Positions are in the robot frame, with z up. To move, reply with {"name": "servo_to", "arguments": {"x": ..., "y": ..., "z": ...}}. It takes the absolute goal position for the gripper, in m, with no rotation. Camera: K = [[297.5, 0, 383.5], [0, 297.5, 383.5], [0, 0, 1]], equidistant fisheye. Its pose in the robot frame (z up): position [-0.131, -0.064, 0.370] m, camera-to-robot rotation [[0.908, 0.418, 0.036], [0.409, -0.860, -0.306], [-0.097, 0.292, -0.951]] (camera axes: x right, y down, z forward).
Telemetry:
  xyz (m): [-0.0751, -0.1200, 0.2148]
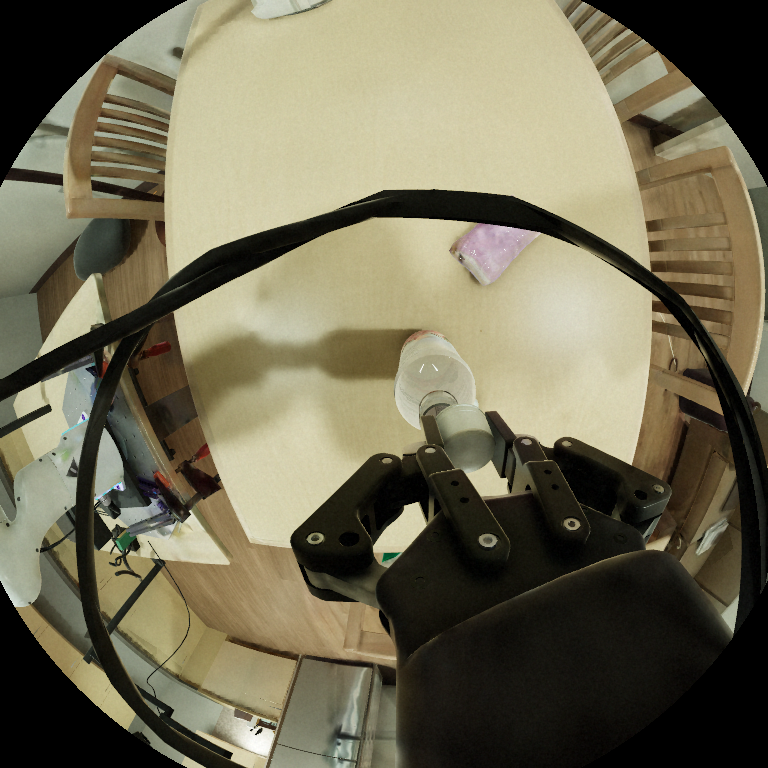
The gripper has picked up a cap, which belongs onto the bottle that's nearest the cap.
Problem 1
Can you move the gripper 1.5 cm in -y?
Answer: {"name": "servo_to", "arguments": {"x": -0.0751, "y": -0.1350, "z": 0.2148}}
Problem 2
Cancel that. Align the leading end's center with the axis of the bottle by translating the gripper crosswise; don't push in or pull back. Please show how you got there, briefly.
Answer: Now at [-0.0751, -0.1200, 0.2148]
Move by [-0.0078, -0.0057, 0.0000]
x: -0.0751 - 0.0078 = -0.0829
y: -0.1200 - 0.0057 = -0.1257
z: 0.2148 + 0.0000 = 0.2148
Answer: {"name": "servo_to", "arguments": {"x": -0.0829, "y": -0.1257, "z": 0.2148}}
